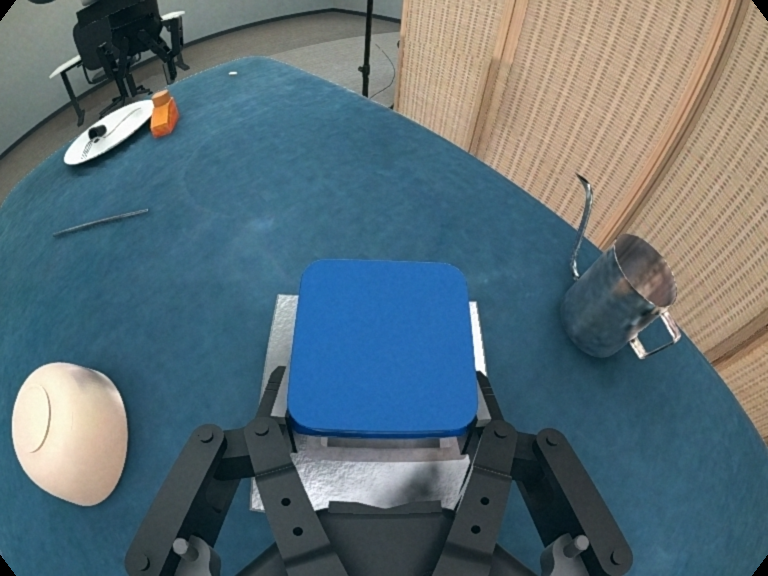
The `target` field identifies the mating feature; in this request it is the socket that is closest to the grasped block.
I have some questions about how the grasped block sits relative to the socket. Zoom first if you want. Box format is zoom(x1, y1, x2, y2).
zoom(230, 240, 520, 530)
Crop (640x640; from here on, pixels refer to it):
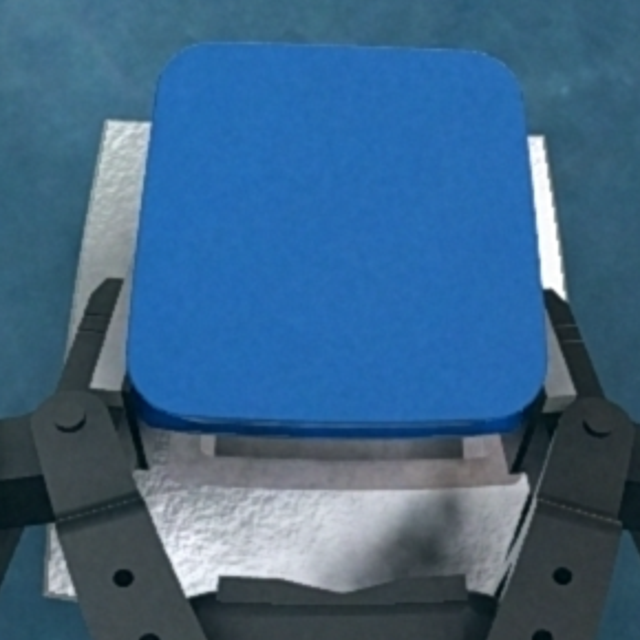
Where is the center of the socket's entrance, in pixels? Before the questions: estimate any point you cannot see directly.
x=348, y=322
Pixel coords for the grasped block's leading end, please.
x=327, y=299
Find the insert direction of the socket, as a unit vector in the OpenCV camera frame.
[-0.06, 0.55, 0.84]
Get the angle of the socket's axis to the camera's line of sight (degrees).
16
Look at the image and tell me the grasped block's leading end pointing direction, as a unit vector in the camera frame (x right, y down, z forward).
[-0.05, 0.47, 0.88]
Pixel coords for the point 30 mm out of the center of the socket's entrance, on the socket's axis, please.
x=359, y=280
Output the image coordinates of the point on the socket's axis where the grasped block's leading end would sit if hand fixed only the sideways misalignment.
x=350, y=315
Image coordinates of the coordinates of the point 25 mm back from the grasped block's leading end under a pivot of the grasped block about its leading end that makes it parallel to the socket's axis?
x=333, y=260
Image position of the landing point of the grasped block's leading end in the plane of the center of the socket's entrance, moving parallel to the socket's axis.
x=326, y=306
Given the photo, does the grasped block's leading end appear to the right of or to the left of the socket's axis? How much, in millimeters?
5.6 mm left
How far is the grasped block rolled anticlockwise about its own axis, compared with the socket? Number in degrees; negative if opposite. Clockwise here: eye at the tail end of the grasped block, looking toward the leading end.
0
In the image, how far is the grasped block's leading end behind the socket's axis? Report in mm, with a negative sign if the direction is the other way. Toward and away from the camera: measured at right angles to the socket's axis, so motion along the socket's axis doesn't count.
2.8
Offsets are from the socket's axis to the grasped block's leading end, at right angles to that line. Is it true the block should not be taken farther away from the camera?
Yes
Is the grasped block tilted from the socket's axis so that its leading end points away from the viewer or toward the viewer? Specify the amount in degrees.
5 degrees away
